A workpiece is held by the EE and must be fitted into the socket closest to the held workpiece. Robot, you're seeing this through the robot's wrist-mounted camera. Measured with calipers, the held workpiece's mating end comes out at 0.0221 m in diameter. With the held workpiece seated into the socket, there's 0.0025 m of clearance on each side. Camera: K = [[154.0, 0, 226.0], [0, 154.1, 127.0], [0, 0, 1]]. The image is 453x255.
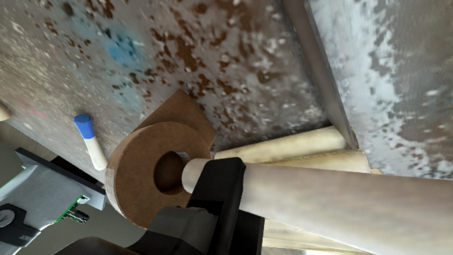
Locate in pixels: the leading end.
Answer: (195, 175)
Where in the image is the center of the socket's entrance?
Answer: (175, 171)
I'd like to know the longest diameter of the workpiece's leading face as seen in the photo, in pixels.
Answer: 35 px
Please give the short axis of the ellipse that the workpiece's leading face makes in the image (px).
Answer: 26 px
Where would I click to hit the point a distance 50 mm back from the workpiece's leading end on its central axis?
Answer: (265, 189)
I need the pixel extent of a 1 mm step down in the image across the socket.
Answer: 1.7
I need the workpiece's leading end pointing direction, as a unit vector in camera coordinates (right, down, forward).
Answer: [-0.76, 0.07, 0.65]
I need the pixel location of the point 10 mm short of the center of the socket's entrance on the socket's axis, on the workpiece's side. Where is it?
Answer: (184, 172)
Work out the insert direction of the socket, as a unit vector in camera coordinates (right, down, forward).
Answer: [-0.75, 0.12, 0.65]
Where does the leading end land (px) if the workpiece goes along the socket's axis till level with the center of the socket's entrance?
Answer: (192, 174)
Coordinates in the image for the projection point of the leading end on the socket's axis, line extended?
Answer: (179, 172)
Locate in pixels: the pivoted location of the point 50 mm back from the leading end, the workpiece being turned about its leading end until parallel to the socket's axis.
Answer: (264, 184)
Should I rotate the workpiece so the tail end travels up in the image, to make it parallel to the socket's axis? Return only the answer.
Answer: yes
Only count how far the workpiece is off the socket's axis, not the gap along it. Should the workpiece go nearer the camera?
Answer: Yes
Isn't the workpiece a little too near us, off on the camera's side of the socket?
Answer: No
